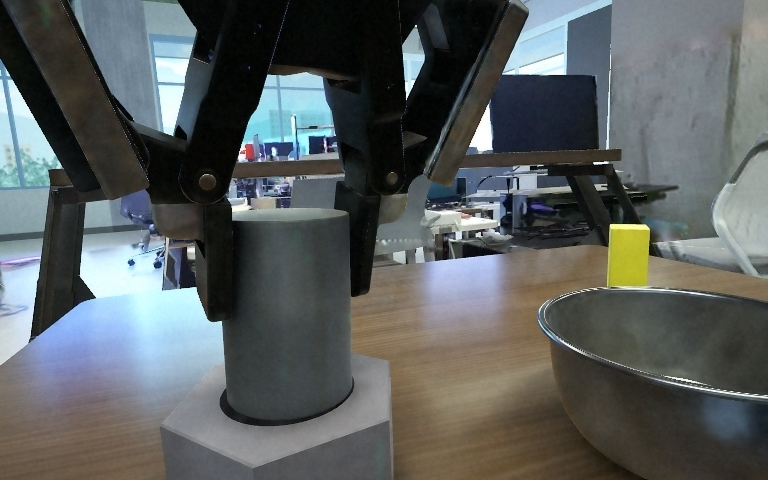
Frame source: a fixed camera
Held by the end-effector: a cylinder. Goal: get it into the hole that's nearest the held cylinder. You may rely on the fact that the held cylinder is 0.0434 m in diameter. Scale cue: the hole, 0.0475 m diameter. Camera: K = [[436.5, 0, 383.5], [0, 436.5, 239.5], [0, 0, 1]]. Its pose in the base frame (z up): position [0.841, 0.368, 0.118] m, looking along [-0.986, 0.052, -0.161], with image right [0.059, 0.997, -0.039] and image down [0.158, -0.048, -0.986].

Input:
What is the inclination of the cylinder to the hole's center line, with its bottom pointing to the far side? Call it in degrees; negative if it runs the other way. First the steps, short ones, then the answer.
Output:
If it were straight, the cylinder would be seen about 63° from end-on
It's seen about 63° from end-on
Its top leans 63 - 63 = 0°
So: 0
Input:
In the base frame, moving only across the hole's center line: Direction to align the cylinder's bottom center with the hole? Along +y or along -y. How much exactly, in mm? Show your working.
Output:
Move right ≈ -0.9 mm, along [-0.19, 0.98, 0.00]
Move to the far side ≈ 2.5 mm, along [-0.98, -0.19, 0.00]
y: -0.9 × 0.98 + 2.5 × -0.19 = -1.4 mm
So: -y, 1.4 mm
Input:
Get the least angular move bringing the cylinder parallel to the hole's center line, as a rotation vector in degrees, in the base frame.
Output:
[2, 0, 0]
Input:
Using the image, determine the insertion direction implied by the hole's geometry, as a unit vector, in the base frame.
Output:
[0.00, 0.00, -1.00]
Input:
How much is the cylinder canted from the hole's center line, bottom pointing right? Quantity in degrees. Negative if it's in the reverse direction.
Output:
-2
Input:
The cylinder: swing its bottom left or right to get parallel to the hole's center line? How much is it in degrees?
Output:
right, 2 degrees
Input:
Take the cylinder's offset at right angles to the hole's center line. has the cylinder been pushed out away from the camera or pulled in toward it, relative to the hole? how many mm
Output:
pulled in toward the camera, 2.5 mm
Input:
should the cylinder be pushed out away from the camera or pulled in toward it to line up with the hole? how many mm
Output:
pushed out away from the camera, 2.5 mm
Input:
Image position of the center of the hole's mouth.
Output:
[289, 388]
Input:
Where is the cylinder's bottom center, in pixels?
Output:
[291, 386]
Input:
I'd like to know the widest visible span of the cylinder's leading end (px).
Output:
126 px
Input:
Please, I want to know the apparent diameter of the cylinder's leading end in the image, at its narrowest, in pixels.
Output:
59 px
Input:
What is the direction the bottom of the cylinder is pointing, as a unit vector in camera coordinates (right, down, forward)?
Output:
[0.01, 0.99, 0.16]
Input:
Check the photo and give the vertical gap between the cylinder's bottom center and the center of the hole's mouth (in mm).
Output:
1.8 mm
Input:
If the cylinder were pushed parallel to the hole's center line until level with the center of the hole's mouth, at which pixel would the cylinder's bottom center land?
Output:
[291, 391]
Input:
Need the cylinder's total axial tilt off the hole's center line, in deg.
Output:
2 degrees
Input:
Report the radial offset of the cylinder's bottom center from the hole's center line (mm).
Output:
2.7 mm
